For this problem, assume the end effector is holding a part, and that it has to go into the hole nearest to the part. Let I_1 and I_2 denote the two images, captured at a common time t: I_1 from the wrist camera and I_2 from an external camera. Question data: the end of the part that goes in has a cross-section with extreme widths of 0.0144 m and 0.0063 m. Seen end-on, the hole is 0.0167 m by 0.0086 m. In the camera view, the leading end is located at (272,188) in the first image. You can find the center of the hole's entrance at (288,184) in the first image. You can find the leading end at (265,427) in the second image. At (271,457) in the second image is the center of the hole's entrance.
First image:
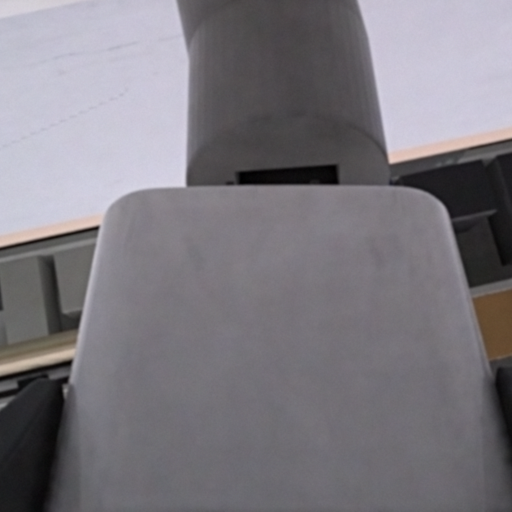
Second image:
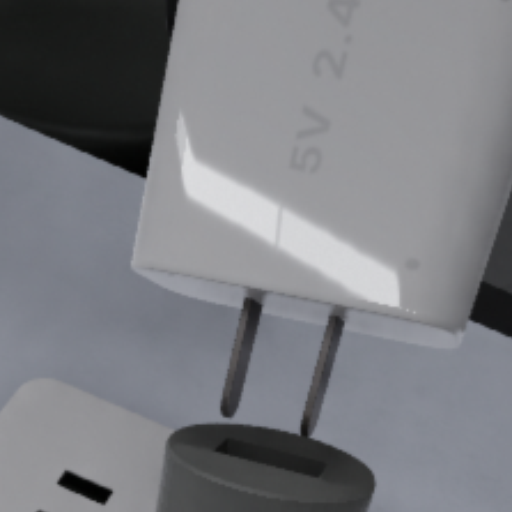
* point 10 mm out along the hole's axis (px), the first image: (291,235)
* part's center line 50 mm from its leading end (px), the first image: (280,469)
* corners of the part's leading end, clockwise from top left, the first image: (226,175), (318,174), (317,201), (226,201)
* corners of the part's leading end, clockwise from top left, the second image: (218,416), (227,417), (312,438), (306,437)
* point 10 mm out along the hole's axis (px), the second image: (286,390)
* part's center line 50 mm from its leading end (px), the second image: (364,35)
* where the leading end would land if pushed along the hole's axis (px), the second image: (260,447)
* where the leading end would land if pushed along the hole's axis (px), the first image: (271,172)
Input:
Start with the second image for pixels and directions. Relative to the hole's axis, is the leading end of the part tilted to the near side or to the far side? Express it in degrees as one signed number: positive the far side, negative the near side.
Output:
-13
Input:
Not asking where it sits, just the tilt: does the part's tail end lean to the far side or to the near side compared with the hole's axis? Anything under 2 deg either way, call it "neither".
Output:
far side
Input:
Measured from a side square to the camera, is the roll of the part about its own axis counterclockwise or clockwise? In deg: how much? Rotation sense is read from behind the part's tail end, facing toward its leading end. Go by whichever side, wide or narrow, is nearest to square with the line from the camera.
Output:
clockwise, 14 deg
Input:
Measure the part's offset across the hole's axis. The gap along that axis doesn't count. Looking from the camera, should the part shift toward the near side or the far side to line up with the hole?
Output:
Near side
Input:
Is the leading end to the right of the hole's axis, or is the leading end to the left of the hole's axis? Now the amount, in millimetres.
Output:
left, 2 mm
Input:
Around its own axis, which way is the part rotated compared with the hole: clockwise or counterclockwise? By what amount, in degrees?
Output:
clockwise, 5 deg
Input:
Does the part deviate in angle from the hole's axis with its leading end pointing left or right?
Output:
left
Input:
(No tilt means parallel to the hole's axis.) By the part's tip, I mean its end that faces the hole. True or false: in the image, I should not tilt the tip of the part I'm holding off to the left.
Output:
True
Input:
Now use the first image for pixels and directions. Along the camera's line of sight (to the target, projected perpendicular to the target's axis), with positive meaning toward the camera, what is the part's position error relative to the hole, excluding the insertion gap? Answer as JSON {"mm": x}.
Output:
{"mm": 3}
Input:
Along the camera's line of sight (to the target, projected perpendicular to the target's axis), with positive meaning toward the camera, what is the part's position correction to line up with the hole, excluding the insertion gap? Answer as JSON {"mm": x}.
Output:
{"mm": -3}
